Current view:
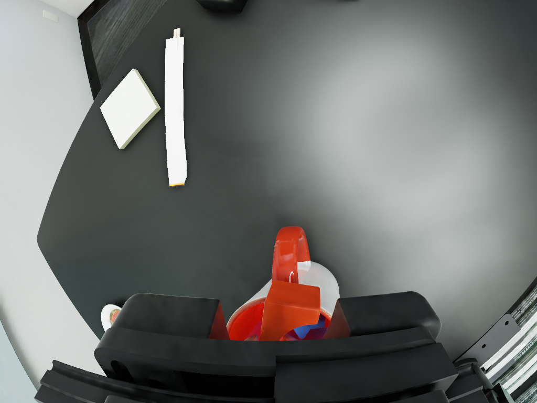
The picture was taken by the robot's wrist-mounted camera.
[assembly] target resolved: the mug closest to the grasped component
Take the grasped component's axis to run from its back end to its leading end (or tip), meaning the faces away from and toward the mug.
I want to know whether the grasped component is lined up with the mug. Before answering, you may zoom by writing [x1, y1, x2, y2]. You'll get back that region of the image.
[160, 123, 440, 403]
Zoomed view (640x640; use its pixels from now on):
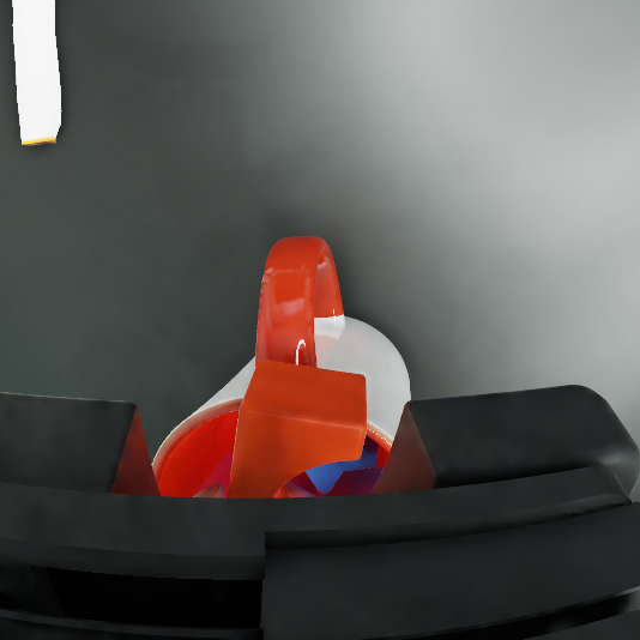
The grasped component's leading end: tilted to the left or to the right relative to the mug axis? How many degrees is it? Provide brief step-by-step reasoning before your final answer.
Leading end at [296, 458]
10 mm back along its center line: [292, 477]
If it were straight, that would be at [289, 476]
The difference has a component of 3.3 px to the right
At about 3.69 px/mm, that's 3.3 / 3.69 = 0.9 mm
Its back end leans asin(0.9 / 10) = 5° that way, so its leading end points to the left
Final answer: Left, 5 deg
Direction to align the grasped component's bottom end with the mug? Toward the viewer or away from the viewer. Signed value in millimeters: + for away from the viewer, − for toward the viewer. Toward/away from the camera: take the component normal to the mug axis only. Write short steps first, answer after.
Leading end at [296, 458], mug at [283, 525]
Gap along the axis ≈ 2.0 mm
Pushed straight in, it lands at [297, 455]
Its miss has a component of 71.4 px toward the viewer
Scale that way ≈ 2.68 px/mm
Offset = 71.4 / 2.68 = 26.6 mm
Final answer: 26.6
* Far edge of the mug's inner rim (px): [250, 610]
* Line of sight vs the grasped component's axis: 32 deg
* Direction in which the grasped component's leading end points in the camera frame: [0.17, -0.11, 0.98]
